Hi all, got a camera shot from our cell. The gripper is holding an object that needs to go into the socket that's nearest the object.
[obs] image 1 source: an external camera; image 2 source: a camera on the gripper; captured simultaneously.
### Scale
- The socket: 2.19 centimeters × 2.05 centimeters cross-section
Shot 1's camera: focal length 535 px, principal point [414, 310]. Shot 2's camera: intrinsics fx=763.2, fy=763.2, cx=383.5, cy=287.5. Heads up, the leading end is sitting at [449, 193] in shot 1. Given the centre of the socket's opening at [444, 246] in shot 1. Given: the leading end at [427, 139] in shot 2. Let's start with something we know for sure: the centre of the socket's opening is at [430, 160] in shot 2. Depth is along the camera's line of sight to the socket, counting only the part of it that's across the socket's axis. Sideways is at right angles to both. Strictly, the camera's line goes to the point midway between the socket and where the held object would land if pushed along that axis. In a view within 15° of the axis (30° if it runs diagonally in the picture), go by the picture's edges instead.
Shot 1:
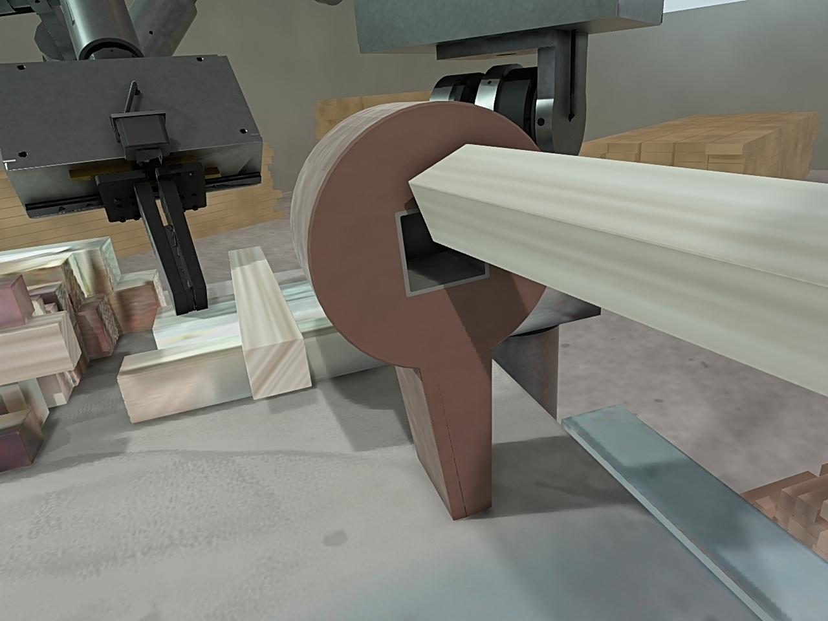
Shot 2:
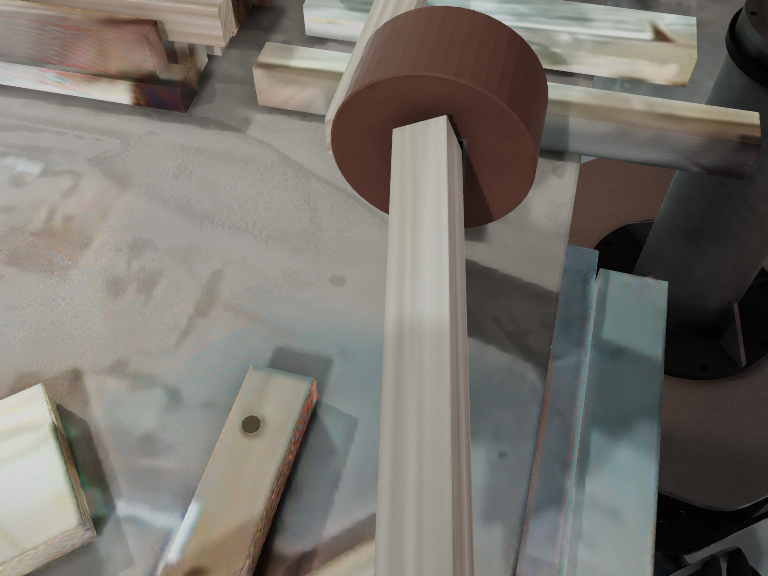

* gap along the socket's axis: 6 mm
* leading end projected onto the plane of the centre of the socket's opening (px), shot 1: [439, 189]
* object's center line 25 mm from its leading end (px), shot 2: [427, 198]
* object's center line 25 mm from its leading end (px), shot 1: [518, 210]
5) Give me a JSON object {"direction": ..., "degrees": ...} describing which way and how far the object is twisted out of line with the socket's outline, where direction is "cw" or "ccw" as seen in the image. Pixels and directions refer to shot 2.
{"direction": "ccw", "degrees": 18}
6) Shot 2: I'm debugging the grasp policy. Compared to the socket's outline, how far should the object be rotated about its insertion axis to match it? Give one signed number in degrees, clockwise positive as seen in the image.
18°
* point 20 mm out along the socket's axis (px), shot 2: [418, 202]
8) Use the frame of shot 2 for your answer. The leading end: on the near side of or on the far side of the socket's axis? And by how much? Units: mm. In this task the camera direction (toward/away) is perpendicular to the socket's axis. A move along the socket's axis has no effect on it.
near side, 15 mm
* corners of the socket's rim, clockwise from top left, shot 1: [399, 216], [479, 200], [485, 274], [410, 292]
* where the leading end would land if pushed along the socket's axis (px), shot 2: [431, 126]
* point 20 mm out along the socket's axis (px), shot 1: [477, 266]
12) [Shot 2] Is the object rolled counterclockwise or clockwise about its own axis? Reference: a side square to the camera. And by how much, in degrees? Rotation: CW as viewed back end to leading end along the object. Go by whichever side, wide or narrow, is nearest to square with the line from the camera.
counterclockwise, 19 deg
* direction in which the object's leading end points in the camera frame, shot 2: [0.04, -0.82, 0.57]
